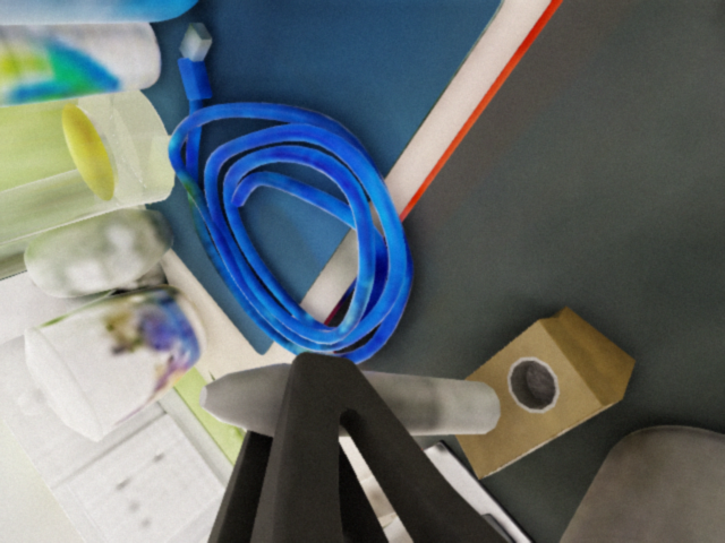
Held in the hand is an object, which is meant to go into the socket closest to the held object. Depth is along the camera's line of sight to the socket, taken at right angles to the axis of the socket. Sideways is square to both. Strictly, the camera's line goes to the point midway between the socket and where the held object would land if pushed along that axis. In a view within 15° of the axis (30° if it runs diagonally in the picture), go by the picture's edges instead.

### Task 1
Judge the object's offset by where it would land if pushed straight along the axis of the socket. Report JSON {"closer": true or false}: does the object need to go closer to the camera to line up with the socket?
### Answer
{"closer": true}

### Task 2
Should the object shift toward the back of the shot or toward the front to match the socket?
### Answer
Toward the front

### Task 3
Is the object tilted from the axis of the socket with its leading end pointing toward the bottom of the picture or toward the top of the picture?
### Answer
down

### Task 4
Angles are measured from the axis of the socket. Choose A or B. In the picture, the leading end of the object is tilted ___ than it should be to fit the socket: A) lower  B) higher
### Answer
A
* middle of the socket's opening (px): (532, 384)
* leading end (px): (482, 407)
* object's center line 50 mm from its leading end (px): (358, 402)
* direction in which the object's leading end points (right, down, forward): [0.77, 0.21, 0.60]
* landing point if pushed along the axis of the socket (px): (520, 397)
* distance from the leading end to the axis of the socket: 7 mm
